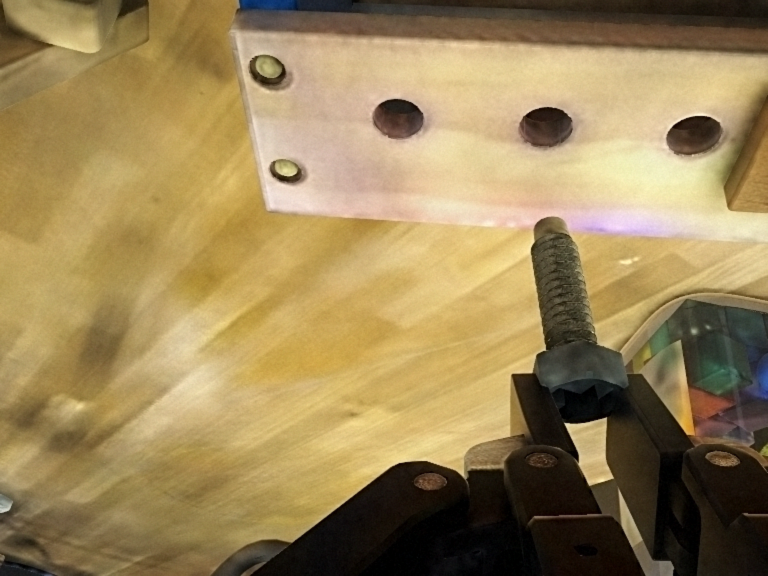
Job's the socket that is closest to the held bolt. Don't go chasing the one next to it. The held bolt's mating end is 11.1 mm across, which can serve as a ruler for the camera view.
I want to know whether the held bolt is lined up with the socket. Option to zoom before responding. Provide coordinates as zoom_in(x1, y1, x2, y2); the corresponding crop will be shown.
zoom_in(360, 0, 750, 390)
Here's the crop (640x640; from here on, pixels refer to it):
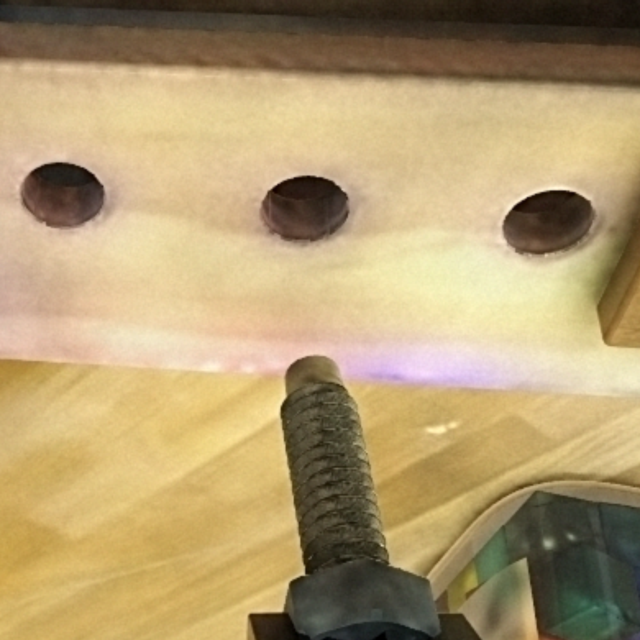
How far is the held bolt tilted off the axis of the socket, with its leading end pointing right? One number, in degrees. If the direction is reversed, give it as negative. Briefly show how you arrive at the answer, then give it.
Leading end at (311, 372)
30 mm back along its center line: (339, 529)
If it were straight, that would be at (317, 535)
The difference has a component of 22.3 px right
At about 7.38 px/mm, that's 22.3 / 7.38 = 3.0 mm
Its rear end leans asin(3.0 / 30) = 6° that way, so its leading end points left
=> -6
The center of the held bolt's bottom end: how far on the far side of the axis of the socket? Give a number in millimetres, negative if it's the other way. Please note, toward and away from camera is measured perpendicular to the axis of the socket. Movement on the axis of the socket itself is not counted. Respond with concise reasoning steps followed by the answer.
Leading end at (311, 372), socket at (304, 210)
Gap along the axis ≈ 34.1 mm
Pushed straight in, it lands at (306, 219)
Its miss has a component of 9.2 px to the far side
Scale that way ≈ 4.47 px/mm
Offset = 9.2 / 4.47 = 2.1 mm
=> 2.1
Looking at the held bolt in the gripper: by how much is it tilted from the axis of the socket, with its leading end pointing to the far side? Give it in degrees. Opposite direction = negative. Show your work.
Leading end at (311, 372)
30 mm back along its center line: (339, 529)
If it were straight, that would be at (317, 535)
The difference has a component of 4.1 px to the near side
At about 4.01 px/mm, that's 4.1 / 4.01 = 1.0 mm
Its rear end leans asin(1.0 / 30) = 2° that way, so its leading end points to the far side
=> 2
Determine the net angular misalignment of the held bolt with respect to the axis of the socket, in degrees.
6 deg
